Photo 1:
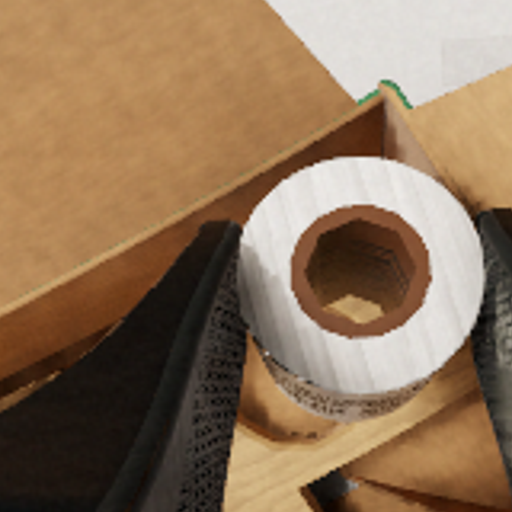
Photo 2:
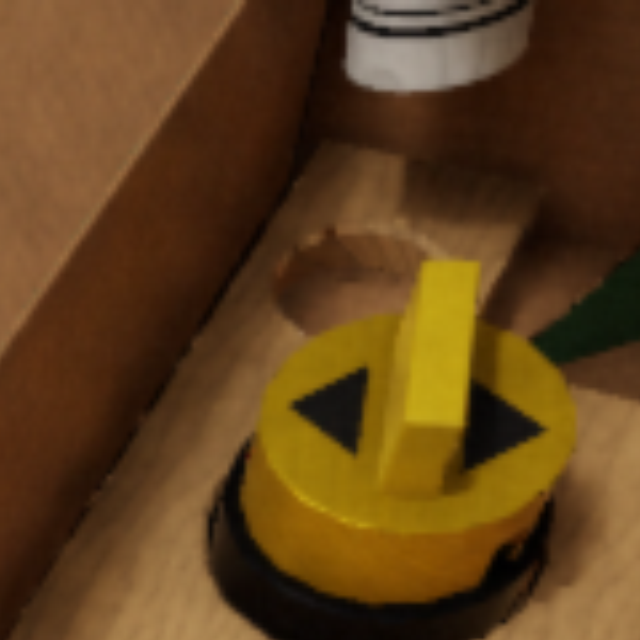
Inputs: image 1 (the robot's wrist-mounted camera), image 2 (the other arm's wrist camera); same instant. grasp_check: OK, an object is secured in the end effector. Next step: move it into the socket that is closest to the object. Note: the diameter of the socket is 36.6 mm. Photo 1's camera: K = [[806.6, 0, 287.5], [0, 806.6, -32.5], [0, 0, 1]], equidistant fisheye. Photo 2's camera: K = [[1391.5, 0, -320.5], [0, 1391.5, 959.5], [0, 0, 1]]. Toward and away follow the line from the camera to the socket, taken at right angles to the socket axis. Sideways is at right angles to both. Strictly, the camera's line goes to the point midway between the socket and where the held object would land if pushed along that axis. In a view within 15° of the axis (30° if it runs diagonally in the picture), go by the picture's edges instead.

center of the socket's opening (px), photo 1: (293, 371)
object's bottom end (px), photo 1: (351, 333)
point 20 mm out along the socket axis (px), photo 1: (284, 381)
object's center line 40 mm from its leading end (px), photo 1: (359, 281)
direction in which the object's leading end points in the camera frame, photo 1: [0.05, 0.60, 0.80]
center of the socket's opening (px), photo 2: (361, 283)
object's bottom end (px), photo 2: (433, 55)
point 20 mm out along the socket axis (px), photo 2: (384, 207)
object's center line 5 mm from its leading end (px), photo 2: (437, 28)
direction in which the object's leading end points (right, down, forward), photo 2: [0.25, 0.61, 0.75]
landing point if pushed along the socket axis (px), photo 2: (382, 227)
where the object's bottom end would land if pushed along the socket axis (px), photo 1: (355, 323)
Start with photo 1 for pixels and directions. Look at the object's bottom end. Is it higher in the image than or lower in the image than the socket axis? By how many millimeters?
higher, 11.8 mm
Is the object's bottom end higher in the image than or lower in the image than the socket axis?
higher
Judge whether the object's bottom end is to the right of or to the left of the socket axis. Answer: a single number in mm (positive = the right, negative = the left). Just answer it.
14.8
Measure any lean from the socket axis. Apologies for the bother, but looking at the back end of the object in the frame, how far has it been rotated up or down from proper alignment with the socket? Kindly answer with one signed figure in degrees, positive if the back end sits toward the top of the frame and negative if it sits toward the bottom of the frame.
+15°
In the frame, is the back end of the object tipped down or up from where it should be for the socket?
up
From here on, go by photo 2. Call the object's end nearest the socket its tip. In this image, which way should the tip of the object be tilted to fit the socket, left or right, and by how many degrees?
Left, 9 degrees
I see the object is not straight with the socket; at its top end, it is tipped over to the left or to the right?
It is tipped to the left.
